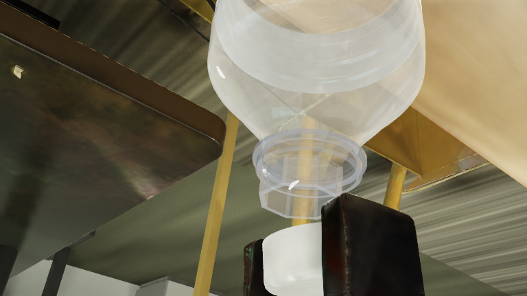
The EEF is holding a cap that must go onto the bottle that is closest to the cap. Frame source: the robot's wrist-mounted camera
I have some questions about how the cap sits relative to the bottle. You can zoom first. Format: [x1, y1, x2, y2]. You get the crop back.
[210, 66, 440, 296]
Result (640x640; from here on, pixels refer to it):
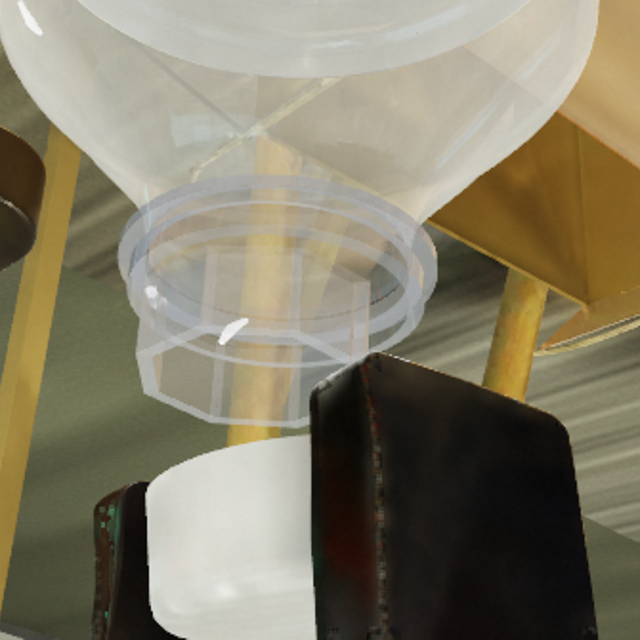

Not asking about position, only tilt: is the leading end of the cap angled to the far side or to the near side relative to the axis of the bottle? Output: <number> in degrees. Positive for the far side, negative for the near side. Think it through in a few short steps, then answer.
If it were straight, the cap would be seen about 69° from end-on
It's seen about 73° from end-on
Its rear end leans 73 - 69 = 4° to the far side, so its leading end points to the near side
Answer: -4

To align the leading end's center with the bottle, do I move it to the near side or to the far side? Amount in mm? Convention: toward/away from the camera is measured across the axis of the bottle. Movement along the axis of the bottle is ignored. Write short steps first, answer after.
Leading end at [297, 484], bottle at [252, 380]
Gap along the axis ≈ 8.9 mm
Pushed straight on, it lands at [301, 391]
Its miss has a component of 7.7 px to the far side
Scale that way ≈ 4.74 px/mm
Offset = 7.7 / 4.74 = 1.6 mm
Answer: near side, 1.6 mm
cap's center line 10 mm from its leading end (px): [312, 599]
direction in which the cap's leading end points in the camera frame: [-0.08, -0.88, 0.46]
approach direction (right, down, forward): [0.10, -0.85, 0.52]
